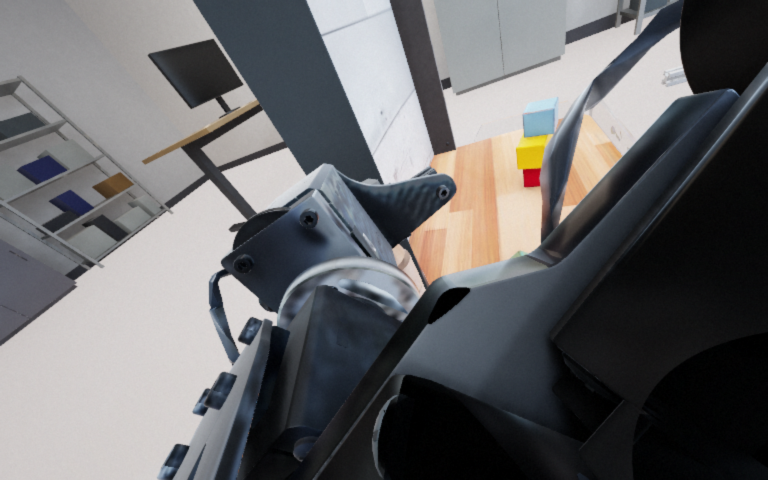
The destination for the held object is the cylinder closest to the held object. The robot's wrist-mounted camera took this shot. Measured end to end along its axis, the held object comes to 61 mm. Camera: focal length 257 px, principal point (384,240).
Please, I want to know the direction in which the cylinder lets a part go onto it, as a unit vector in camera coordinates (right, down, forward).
[0.38, 0.71, 0.59]

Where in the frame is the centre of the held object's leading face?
(390,258)

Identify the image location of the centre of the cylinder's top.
(392,261)

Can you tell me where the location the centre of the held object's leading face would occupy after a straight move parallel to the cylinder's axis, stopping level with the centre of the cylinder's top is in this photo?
(391,261)

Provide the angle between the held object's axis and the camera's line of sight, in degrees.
51

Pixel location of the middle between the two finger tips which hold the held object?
(353,206)
